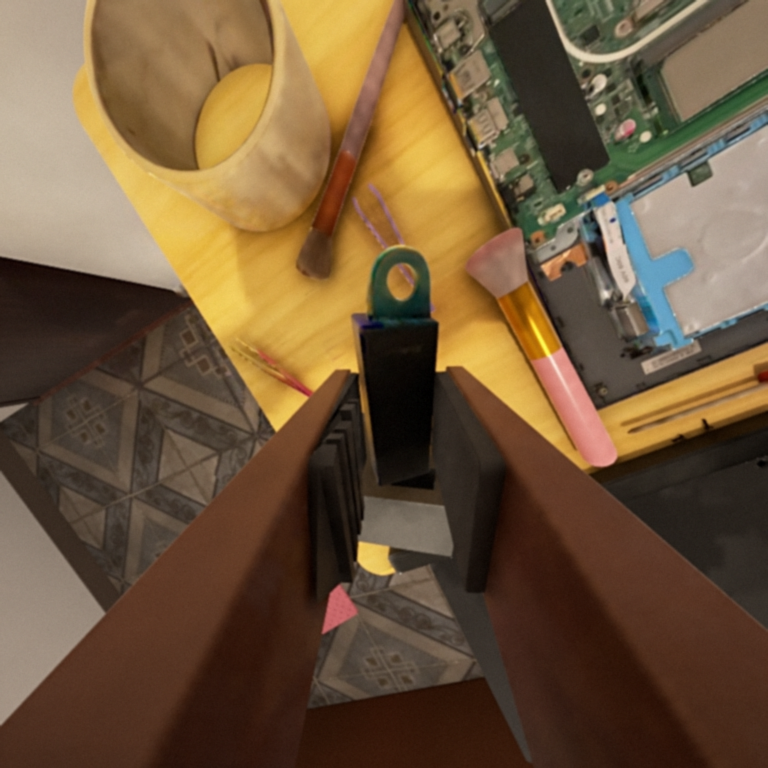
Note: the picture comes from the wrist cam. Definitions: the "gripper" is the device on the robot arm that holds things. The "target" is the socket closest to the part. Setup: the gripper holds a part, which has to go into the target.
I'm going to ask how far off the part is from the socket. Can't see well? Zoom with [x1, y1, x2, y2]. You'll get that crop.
[190, 260, 520, 590]
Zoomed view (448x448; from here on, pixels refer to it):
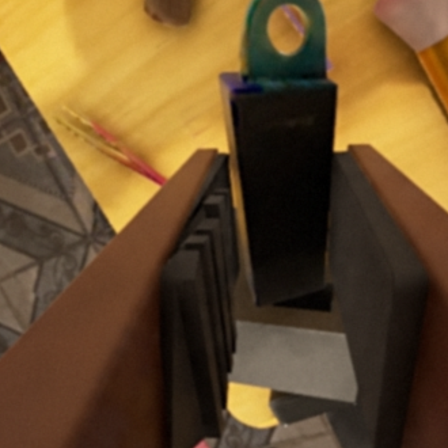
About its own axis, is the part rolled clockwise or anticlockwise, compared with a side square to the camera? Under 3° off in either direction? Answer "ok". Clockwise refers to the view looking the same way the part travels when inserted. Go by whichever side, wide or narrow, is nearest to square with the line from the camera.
anticlockwise
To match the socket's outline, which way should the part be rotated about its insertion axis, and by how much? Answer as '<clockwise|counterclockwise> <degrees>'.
clockwise 26
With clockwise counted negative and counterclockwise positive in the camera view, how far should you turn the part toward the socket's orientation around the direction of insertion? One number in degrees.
-26°
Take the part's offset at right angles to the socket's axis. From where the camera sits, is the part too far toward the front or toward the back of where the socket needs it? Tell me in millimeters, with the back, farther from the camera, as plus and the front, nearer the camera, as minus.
-6 mm
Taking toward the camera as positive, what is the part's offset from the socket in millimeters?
6 mm
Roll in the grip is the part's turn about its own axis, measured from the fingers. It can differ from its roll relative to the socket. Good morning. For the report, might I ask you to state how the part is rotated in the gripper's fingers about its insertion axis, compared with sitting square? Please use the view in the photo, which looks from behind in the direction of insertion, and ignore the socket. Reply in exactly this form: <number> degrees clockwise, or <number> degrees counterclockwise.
18 degrees counterclockwise
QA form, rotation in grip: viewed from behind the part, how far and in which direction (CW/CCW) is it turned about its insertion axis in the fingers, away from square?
18° CCW
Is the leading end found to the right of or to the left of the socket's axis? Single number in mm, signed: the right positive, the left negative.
-4
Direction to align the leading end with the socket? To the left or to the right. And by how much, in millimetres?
right, 4 mm
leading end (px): (285, 284)
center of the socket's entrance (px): (300, 293)
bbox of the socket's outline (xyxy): [265, 276, 333, 313]
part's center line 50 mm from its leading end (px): (282, 99)
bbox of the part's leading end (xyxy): [247, 262, 325, 310]
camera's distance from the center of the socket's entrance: 10.4 cm
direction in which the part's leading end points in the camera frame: [0.05, 0.83, 0.55]
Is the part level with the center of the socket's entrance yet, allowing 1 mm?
no
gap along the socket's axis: 12 mm
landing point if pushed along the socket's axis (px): (286, 313)
